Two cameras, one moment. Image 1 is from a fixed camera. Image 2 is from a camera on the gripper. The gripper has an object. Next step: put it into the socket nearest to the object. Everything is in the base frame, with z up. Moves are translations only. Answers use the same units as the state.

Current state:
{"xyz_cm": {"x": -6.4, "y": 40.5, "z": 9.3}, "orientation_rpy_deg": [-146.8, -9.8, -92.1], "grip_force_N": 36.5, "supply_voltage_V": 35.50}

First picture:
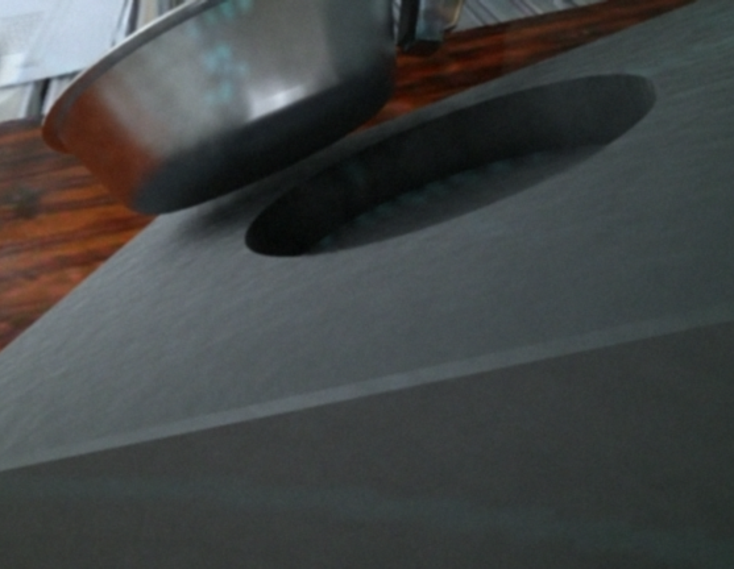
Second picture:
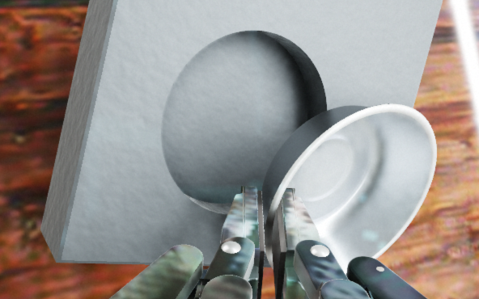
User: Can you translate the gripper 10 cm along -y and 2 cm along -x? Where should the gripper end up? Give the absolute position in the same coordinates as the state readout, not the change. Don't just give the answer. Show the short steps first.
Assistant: Now at {"x": -6.4, "y": 40.5, "z": 9.3}
Move by {"x": -2.0, "y": -10.0, "z": 0.0}
x: -6.4 - 2.0 = -8.4
y: 40.5 - 10.0 = 30.5
z: 9.3 + 0.0 = 9.3
=> {"x": -8.4, "y": 30.5, "z": 9.3}
